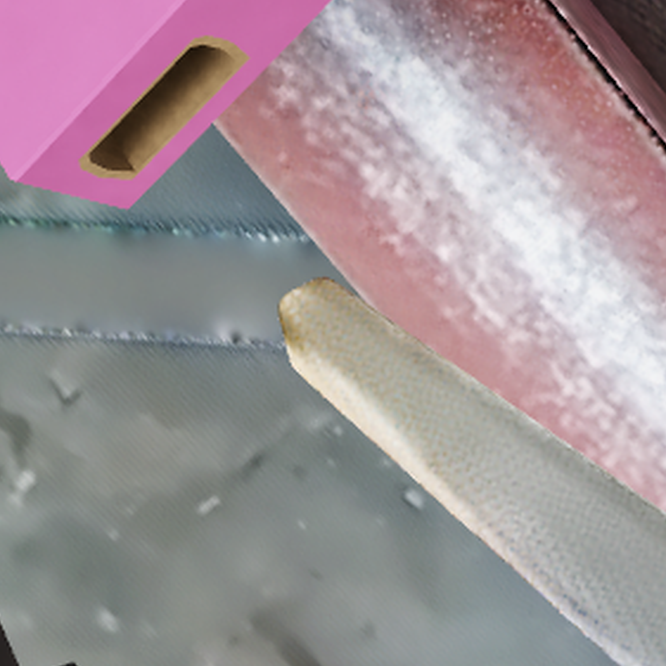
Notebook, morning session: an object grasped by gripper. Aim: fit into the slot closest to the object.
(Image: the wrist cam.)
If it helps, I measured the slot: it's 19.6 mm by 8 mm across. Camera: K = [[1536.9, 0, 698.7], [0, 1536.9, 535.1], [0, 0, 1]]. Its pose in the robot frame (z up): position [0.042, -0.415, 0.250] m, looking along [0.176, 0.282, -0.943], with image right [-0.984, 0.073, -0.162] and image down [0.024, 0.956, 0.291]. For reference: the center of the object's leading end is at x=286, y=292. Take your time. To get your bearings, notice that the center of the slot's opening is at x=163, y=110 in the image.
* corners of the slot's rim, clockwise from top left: x=197, y=39, x=244, y=59, x=131, y=176, x=81, y=162
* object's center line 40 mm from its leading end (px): x=563, y=521
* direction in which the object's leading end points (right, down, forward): [-0.77, -0.62, 0.17]
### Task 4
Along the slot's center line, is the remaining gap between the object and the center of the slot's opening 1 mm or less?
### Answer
no
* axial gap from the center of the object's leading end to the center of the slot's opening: 0.0251 m
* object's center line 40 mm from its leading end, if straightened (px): x=483, y=592
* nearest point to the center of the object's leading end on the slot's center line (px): x=279, y=286
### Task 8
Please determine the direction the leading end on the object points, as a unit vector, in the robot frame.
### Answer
[0.77, -0.60, -0.22]
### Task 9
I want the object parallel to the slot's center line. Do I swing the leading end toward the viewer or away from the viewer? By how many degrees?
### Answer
toward, 1.4 deg
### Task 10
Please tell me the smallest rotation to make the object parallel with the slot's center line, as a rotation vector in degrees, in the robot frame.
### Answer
[2, 7, -14]
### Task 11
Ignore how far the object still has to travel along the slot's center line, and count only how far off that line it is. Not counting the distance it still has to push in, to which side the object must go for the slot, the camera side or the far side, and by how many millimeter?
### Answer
To the camera side, 2.0 mm.
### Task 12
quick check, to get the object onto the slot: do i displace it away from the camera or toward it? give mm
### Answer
toward the camera, 2.0 mm
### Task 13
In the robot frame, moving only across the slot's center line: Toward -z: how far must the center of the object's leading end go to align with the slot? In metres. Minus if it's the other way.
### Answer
-0.0018
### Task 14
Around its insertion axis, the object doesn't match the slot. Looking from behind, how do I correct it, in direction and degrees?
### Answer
Counter-clockwise by 10.2°
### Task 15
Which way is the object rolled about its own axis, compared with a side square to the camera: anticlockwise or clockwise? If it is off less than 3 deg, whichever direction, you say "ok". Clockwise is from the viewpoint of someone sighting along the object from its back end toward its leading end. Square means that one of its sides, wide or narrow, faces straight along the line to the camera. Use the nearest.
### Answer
anticlockwise
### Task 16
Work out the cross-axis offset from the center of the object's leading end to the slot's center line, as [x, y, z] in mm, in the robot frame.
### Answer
[-0.2, -0.9, 1.8]
